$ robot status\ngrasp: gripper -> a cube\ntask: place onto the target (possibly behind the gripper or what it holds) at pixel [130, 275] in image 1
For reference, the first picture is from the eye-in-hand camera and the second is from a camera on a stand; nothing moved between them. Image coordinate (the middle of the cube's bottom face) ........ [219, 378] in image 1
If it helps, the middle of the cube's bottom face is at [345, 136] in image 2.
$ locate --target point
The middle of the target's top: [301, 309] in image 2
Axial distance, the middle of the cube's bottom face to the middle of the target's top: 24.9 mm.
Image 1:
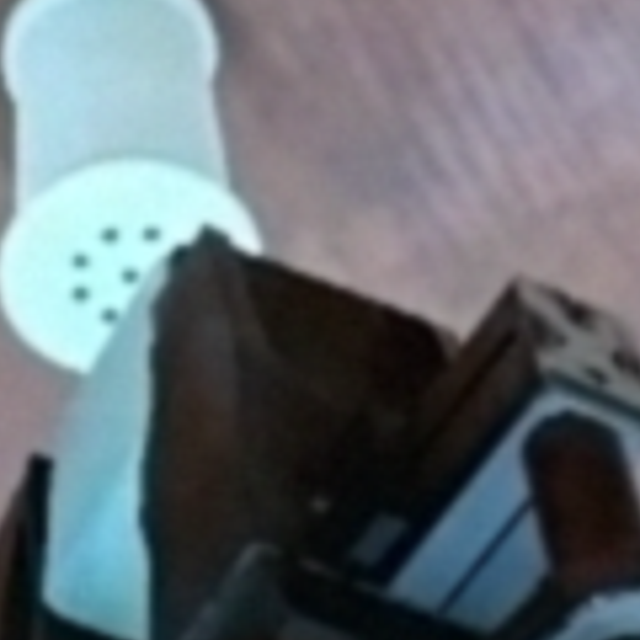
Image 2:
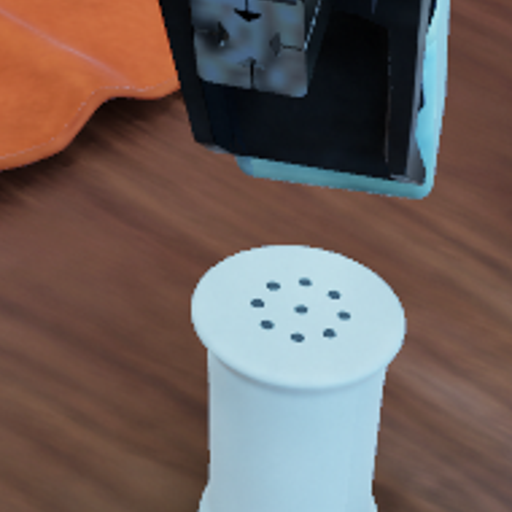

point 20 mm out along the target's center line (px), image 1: [142, 399]
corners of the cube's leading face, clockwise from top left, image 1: [161, 239], [391, 331], [272, 506], [50, 424]
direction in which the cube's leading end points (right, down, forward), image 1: [-0.03, -0.43, 0.90]
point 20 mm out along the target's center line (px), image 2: [307, 199]
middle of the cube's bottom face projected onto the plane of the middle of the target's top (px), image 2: [335, 274]
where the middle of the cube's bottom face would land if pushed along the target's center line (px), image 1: [195, 225]
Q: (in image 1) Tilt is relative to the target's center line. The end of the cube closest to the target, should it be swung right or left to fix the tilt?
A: It should be swung left.
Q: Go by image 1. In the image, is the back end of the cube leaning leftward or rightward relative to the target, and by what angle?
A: Leftward, 5°
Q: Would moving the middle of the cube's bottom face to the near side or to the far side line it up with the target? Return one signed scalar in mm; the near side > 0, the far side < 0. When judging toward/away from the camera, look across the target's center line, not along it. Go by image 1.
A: -6
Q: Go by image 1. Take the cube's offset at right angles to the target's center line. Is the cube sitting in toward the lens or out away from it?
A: in
